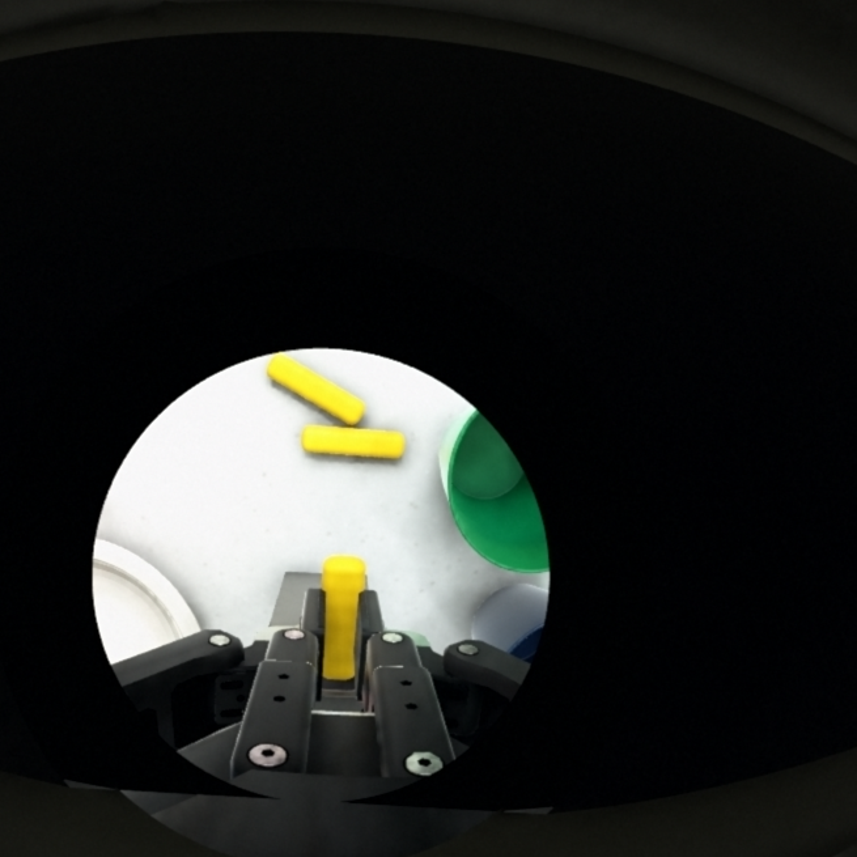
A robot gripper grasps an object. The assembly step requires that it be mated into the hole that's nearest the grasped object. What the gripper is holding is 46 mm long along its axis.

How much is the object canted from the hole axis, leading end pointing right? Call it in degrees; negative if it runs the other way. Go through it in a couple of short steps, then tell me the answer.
Leading end at x=336, y=675
30 mm back along its center line: x=342, y=601
If it were straight, that would be at x=340, y=595
The difference has a component of 1.8 px right
At about 3.07 px/mm, that's 1.8 / 3.07 = 0.6 mm
Its tail end leans asin(0.6 / 30) = 1° that way, so its leading end points left
Final answer: -1
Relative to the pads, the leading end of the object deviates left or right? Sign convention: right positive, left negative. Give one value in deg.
0
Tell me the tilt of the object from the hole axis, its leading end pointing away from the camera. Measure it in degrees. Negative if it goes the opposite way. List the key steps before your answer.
If it were straight, the object would be seen about 61° from end-on
It's seen about 53° from end-on
Its tail end leans 61 - 53 = 8° towards the camera, so its leading end points away from the camera
Final answer: 8
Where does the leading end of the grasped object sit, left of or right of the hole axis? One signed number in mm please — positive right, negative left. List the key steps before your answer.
Leading end at x=336, y=675, hole at x=338, y=682
Gap along the axis ≈ 3.6 mm
Pushed straight in, it lands at x=336, y=684
Its miss has a component of 1.6 px left
Scale that way ≈ 2.87 px/mm
Offset = 1.6 / 2.87 = 0.6 mm
Final answer: -0.6
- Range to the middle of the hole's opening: 21.1 cm
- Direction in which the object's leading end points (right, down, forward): [-0.05, 0.96, 0.27]
